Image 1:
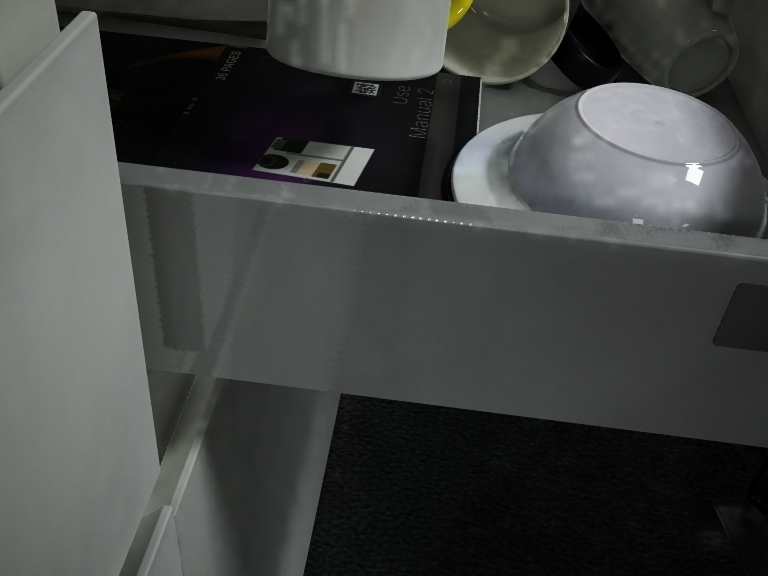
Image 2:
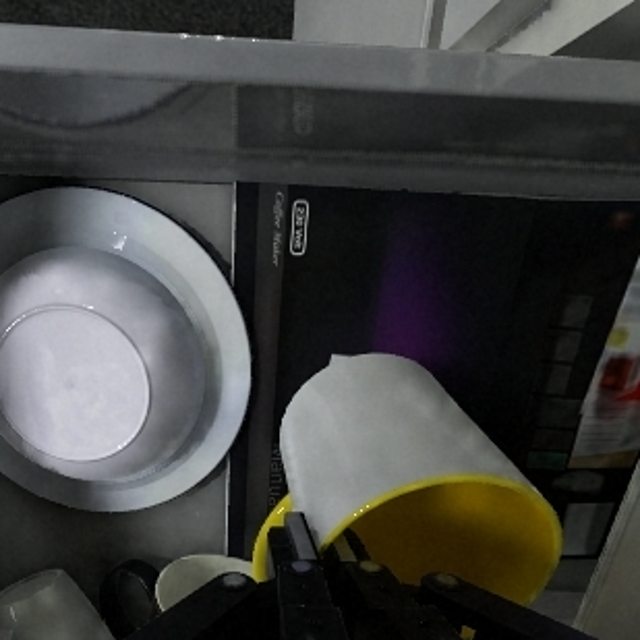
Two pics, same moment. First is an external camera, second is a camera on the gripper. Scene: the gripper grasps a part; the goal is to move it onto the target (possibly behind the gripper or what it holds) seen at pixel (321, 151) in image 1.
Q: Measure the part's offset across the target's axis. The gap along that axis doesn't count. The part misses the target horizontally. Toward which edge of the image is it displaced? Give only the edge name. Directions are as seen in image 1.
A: right

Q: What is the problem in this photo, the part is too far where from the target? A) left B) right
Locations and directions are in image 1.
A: B

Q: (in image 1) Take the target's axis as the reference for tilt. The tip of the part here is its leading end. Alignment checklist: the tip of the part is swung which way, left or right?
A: left

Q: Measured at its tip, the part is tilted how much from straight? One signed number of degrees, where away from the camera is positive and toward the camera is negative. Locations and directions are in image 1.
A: -12.1°

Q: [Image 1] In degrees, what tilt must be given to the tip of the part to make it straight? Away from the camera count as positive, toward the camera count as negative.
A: +12.1°

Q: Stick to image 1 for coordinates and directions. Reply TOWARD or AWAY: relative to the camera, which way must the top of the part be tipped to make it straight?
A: TOWARD
